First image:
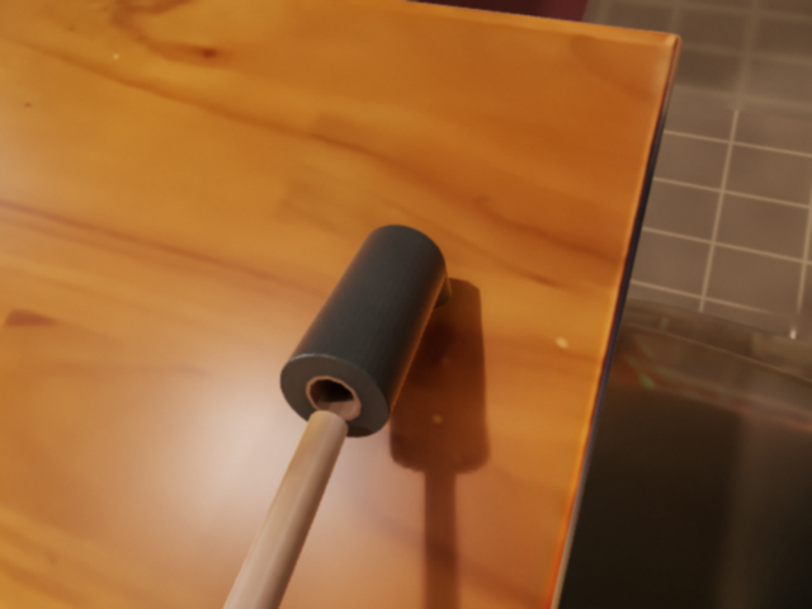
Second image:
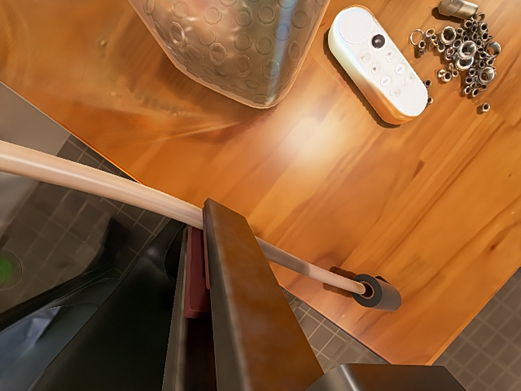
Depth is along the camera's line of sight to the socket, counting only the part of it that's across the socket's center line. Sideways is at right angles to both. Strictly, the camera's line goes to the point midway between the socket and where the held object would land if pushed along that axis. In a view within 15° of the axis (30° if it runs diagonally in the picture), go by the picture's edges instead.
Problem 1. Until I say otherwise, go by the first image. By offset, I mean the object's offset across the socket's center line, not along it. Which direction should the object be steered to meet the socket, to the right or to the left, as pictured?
It should be steered to the left.
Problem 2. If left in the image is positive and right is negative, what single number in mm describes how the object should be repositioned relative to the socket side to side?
+1.7 mm
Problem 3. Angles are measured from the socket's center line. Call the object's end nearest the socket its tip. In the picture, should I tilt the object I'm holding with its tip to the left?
No
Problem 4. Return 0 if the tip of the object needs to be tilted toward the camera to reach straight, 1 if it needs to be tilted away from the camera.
1
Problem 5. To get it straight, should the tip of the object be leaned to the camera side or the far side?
Lean it 2.7° to the far side.
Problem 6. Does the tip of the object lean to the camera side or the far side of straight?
It leans to the camera side, by 2.7°.
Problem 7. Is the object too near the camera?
No
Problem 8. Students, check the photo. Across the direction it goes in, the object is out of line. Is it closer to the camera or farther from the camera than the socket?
Farther
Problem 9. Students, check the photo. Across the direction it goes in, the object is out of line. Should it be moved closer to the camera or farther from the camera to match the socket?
Closer
